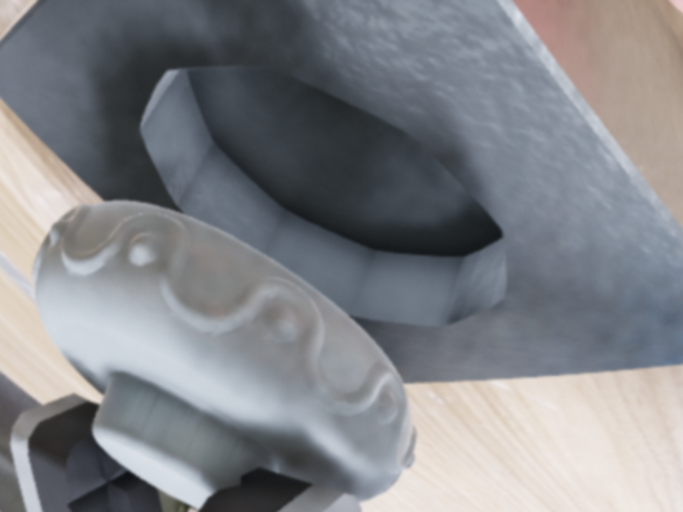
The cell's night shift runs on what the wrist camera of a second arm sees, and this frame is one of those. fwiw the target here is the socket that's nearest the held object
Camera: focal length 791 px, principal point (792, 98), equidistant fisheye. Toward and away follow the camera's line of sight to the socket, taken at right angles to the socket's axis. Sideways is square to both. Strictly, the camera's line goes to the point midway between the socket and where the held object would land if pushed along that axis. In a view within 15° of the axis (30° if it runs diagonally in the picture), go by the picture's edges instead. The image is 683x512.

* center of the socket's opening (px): (314, 218)
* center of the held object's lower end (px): (240, 322)
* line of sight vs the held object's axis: 70°
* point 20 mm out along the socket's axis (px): (268, 327)
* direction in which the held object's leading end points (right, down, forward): [0.04, -0.66, 0.75]
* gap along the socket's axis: 20 mm
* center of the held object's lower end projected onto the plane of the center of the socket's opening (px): (288, 212)
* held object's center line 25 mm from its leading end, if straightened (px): (183, 476)
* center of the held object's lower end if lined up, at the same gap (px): (267, 329)
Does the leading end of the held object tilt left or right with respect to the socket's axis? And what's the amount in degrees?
right, 3°
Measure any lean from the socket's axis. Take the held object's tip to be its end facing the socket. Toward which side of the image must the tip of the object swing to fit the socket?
Left
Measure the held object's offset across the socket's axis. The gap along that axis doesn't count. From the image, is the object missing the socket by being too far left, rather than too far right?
Yes
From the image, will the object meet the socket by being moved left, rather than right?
No
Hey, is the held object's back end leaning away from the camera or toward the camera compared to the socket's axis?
toward
